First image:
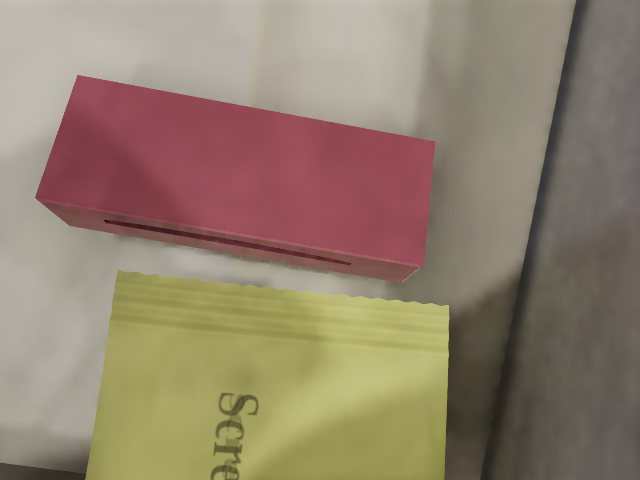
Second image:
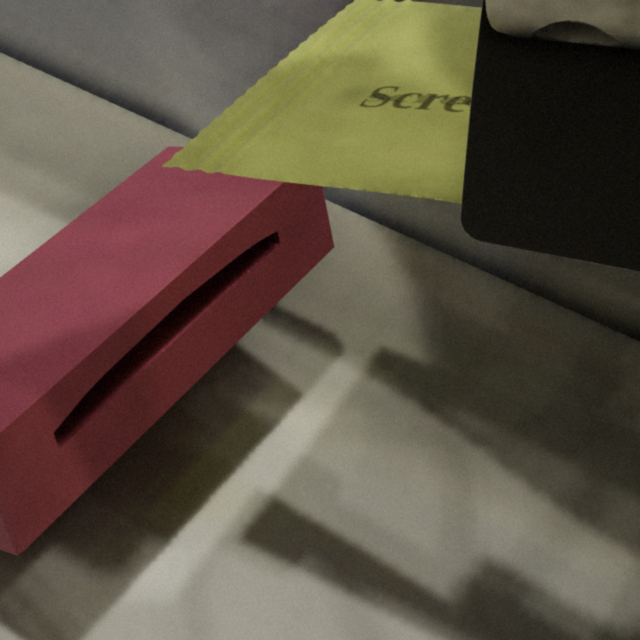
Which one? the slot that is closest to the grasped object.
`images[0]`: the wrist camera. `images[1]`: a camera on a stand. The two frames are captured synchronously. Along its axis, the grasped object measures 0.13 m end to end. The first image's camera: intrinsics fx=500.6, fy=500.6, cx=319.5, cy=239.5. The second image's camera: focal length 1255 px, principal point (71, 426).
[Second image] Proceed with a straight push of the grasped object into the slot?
Not yet. Swing the grasped object's back end 6 degrees up in the image and 8 degrees closer to the camera, pivoting on its leading end. Move the grasped object 38.2 mm down in the image and 3.3 mm farther from the camera. Then slide it straight in.
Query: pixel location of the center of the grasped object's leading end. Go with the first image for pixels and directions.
(287, 286)
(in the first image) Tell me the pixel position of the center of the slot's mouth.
(228, 241)
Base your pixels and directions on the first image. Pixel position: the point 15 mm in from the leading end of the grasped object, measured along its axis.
(277, 375)
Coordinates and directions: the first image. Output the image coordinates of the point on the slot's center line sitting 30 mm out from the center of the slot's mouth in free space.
(201, 365)
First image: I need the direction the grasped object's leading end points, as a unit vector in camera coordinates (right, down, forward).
[0.10, -0.99, 0.13]
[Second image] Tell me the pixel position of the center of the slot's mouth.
(175, 324)
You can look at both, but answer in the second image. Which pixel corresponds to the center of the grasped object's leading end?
(267, 72)
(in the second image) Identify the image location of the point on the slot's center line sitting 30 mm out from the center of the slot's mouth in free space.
(339, 348)
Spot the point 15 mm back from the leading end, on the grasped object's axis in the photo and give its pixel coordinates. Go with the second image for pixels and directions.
(364, 84)
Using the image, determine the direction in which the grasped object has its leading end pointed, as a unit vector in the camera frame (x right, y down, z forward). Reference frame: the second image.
[-0.81, -0.26, 0.53]
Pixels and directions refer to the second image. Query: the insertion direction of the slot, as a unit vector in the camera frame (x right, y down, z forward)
[-0.73, -0.17, 0.66]
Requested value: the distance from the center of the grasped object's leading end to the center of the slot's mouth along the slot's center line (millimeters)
15.6
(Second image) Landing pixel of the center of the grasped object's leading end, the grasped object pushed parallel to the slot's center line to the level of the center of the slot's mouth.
(181, 74)
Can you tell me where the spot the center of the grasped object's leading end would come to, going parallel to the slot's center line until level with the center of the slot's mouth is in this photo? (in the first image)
(301, 203)
